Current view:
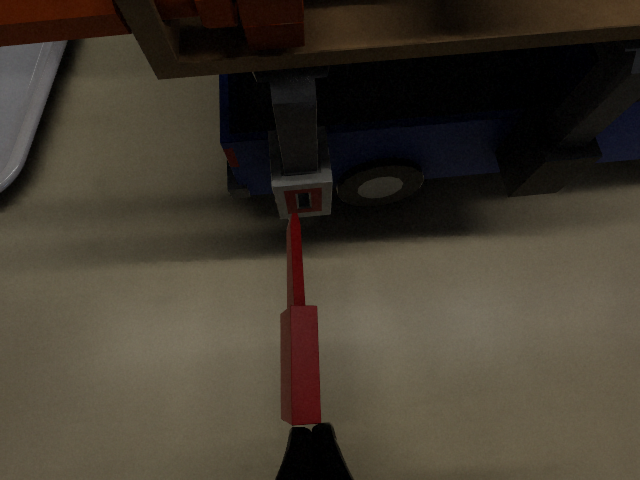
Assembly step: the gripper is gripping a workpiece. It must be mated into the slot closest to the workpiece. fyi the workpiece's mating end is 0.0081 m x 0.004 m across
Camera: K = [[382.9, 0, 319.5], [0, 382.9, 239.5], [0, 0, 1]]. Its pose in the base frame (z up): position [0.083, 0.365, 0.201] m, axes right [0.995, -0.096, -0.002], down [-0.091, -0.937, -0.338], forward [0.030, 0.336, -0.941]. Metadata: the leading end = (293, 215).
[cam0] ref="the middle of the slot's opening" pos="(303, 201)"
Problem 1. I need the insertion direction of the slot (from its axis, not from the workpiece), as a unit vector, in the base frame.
[0.00, 1.00, 0.01]

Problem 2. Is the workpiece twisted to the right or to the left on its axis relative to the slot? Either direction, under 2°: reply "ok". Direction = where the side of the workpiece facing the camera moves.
Right

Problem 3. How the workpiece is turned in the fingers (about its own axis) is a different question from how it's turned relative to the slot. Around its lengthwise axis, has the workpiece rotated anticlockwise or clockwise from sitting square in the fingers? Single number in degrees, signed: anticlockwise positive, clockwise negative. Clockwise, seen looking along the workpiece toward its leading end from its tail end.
-16

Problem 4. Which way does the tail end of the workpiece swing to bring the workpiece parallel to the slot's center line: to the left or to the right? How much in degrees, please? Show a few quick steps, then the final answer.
Leading end at (293, 215)
50 mm back along its center line: (295, 349)
If it were straight, that would be at (303, 349)
The difference has a component of 8.6 px to the left
At about 2.91 px/mm, that's 8.6 / 2.91 = 3.0 mm
Its tail end leans asin(3.0 / 50) = 3° that way, so its leading end points to the right
Answer: Right, 3°

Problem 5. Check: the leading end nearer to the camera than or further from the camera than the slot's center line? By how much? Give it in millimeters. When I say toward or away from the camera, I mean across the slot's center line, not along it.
Nearer, 0.1 mm

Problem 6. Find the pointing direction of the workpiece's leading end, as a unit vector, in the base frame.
[0.06, 1.00, 0.01]

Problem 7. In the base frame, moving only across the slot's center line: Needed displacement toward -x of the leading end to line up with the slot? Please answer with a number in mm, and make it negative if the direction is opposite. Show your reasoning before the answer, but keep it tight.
Move to the right ≈ 4.6 mm, along [1.00, 0.00, -0.02]
Move further from the camera ≈ 0.1 mm, along [-0.02, 0.01, -1.00]
x: 4.6 × 1.0 + 0.1 × -0.02 = 4.6 mm
Answer: -4.6

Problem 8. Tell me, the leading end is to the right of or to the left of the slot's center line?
Left

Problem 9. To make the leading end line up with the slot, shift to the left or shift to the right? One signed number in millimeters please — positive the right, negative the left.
4.6

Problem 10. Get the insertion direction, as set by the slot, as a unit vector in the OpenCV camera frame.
[-0.10, -0.94, 0.32]

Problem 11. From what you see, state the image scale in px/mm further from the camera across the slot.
1.1

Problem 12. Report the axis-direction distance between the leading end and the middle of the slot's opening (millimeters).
5.8 mm

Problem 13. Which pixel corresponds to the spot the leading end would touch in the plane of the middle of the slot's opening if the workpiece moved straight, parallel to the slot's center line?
(292, 202)

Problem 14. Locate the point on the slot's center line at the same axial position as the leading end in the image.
(305, 214)
